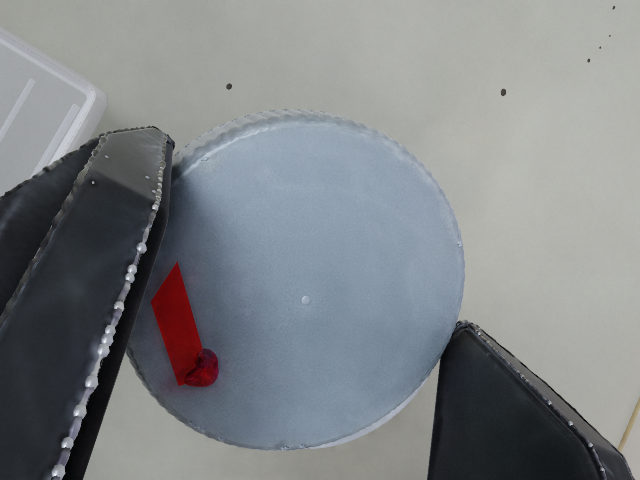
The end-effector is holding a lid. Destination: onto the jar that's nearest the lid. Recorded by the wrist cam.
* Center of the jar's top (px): [330, 337]
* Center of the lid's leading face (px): [291, 277]
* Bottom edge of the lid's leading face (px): [293, 423]
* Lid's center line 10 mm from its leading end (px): [307, 301]
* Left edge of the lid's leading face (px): [117, 293]
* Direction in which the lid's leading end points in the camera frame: [-0.26, -0.27, 0.93]
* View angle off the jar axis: 29°
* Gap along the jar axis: 4 mm
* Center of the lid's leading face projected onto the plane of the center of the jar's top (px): [285, 269]
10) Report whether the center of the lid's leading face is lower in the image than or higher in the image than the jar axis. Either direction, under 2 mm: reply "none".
Higher
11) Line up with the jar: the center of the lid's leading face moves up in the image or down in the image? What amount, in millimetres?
13 mm down
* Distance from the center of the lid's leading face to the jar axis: 15 mm
